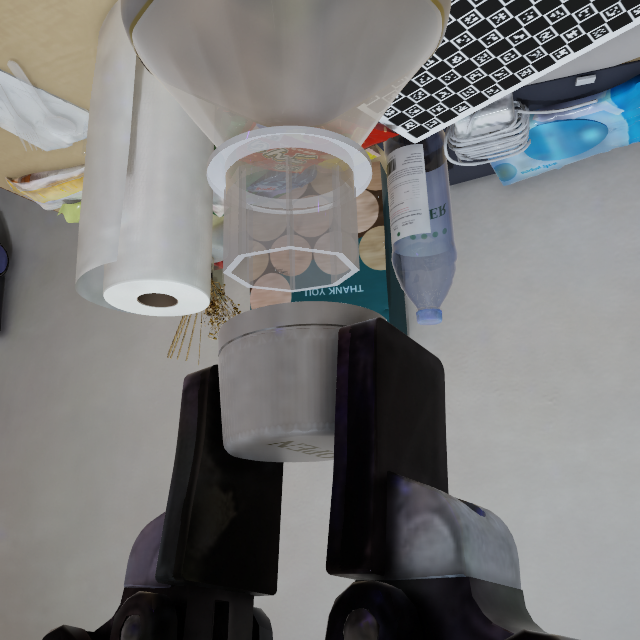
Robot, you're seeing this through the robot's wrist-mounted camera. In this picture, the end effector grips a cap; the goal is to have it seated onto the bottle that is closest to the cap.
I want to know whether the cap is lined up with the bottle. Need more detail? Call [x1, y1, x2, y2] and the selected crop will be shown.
[120, 160, 420, 460]
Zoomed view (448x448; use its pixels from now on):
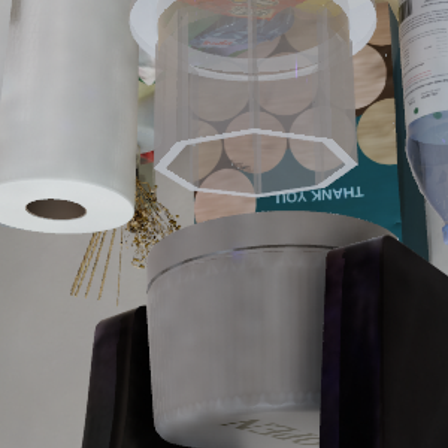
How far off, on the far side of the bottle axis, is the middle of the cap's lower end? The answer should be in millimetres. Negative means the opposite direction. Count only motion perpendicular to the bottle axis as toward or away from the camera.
-2.3
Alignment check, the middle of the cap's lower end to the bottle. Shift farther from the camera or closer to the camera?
Farther
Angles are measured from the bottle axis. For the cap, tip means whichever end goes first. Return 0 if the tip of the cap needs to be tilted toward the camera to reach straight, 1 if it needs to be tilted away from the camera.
0
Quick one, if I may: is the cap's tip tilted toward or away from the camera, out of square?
Away
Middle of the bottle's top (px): [256, 166]
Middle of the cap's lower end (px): [275, 258]
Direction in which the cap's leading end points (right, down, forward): [-0.05, -0.94, 0.34]
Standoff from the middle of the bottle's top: 12.8 mm
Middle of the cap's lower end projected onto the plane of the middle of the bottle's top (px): [272, 159]
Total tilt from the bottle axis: 5 degrees
